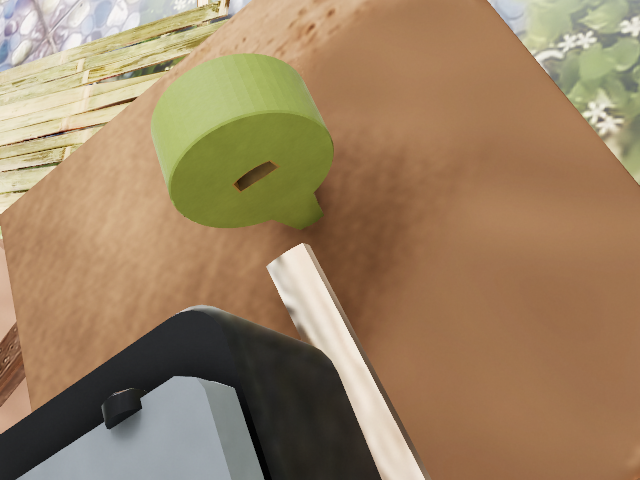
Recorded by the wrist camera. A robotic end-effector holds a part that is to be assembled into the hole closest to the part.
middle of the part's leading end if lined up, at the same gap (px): (286, 256)
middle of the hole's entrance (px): (254, 175)
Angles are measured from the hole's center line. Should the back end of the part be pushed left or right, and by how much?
Left, 4.8°
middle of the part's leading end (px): (286, 255)
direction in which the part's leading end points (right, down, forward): [-0.44, -0.82, 0.37]
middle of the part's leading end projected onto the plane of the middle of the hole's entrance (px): (254, 175)
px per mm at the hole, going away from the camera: 2.1
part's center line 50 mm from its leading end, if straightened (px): (353, 424)
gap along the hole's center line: 29.9 mm
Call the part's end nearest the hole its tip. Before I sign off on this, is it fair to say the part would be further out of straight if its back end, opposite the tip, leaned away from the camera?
Yes
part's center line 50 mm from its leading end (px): (371, 423)
